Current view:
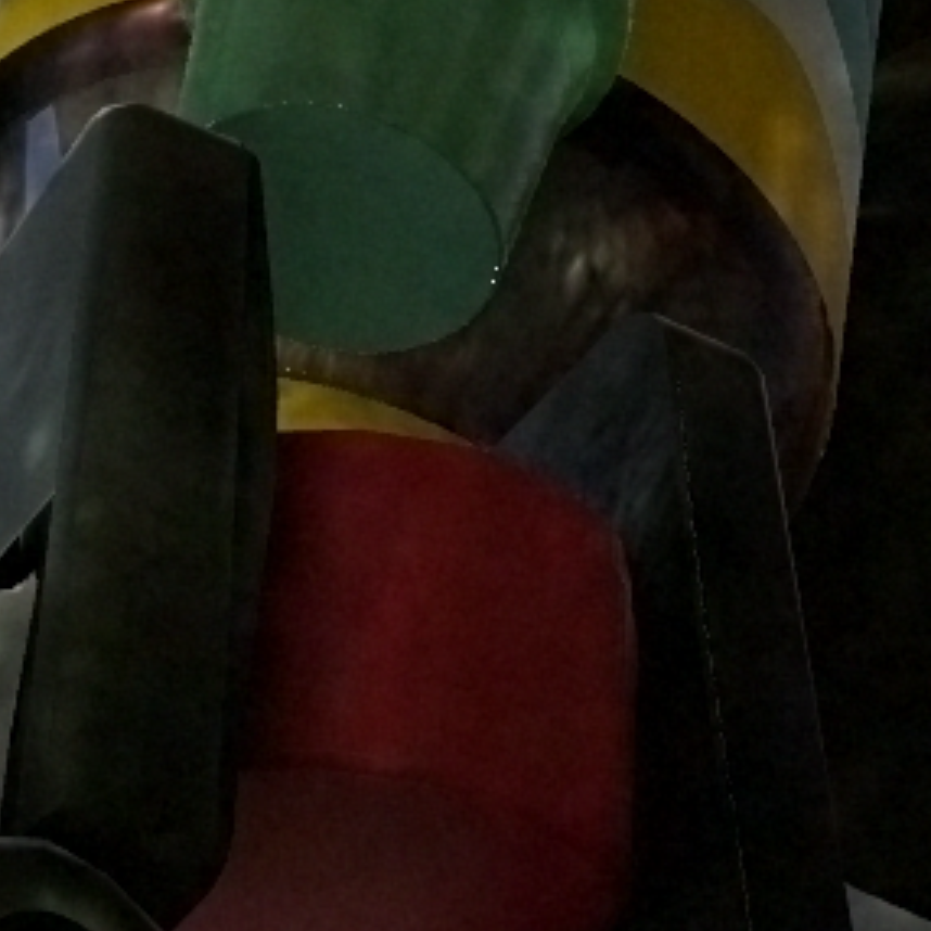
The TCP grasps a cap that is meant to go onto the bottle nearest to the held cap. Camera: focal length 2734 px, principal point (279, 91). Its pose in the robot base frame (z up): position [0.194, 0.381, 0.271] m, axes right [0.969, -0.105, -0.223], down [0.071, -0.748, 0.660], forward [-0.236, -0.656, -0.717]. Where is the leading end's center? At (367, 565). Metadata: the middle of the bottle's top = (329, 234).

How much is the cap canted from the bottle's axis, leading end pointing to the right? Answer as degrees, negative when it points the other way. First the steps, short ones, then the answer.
Leading end at (367, 565)
10 mm back along its center line: (345, 779)
If it were straight, that would be at (318, 756)
The difference has a component of 33.5 px to the right
At about 24.26 px/mm, that's 33.5 / 24.26 = 1.4 mm
Its tail end leans asin(1.4 / 10) = 8° that way, so its leading end points to the left
Final answer: -8
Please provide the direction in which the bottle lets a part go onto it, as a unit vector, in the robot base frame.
[0.00, 0.00, -1.00]
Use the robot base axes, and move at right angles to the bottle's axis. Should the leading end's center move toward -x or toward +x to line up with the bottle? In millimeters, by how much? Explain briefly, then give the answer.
Move to the right ≈ -5.9 mm, along [0.96, -0.27, 0.00]
Move further from the camera ≈ 3.3 mm, along [-0.27, -0.96, 0.00]
x: -5.9 × 0.96 + 3.3 × -0.27 = -6.6 mm
Final answer: -x, 6.6 mm
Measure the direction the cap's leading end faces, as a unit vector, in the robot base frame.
[-0.10, 0.17, -0.98]
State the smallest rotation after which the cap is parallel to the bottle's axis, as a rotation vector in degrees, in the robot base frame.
[-10, -6, 0]
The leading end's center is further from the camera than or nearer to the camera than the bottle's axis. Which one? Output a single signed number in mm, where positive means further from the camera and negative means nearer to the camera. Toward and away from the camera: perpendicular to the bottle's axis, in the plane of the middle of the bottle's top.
-3.3
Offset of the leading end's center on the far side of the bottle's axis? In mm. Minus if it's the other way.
-3.3
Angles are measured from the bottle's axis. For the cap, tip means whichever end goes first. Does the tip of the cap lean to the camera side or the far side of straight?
It leans to the camera side, by 8°.
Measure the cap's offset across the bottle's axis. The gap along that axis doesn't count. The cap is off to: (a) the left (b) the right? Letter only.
b
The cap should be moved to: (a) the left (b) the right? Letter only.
a
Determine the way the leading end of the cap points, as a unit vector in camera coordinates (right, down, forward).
[0.11, -0.78, 0.61]
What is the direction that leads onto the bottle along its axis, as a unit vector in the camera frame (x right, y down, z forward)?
[0.22, -0.66, 0.72]
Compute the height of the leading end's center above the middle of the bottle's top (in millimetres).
21.6 mm
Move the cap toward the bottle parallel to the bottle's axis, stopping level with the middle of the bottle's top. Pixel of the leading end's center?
(454, 222)
